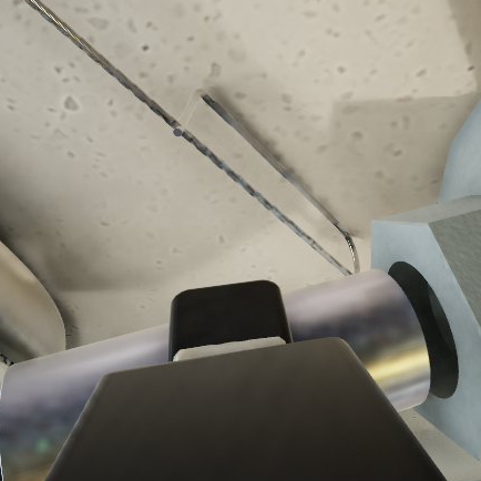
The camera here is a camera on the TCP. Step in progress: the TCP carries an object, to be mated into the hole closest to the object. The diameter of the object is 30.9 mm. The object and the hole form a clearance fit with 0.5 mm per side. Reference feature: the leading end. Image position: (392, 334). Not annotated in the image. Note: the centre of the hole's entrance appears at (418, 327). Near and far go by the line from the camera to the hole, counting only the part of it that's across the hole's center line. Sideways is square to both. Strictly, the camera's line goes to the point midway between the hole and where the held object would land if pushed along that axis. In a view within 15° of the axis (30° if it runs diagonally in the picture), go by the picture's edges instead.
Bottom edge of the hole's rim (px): (444, 398)
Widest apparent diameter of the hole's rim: 145 px
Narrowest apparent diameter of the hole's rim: 54 px
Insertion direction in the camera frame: [0.95, -0.21, 0.24]
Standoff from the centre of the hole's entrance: 6.7 mm
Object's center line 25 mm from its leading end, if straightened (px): (290, 366)
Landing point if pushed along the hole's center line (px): (418, 326)
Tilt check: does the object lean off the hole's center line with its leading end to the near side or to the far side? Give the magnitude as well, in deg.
3.1 deg to the far side
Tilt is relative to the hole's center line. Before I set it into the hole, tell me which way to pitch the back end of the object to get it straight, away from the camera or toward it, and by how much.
Away from the camera by 3.1°
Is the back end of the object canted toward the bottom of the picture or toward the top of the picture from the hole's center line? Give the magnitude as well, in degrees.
0.3 deg up
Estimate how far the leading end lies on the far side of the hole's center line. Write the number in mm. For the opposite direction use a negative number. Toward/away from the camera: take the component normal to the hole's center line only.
-0.3
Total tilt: 3.1 deg
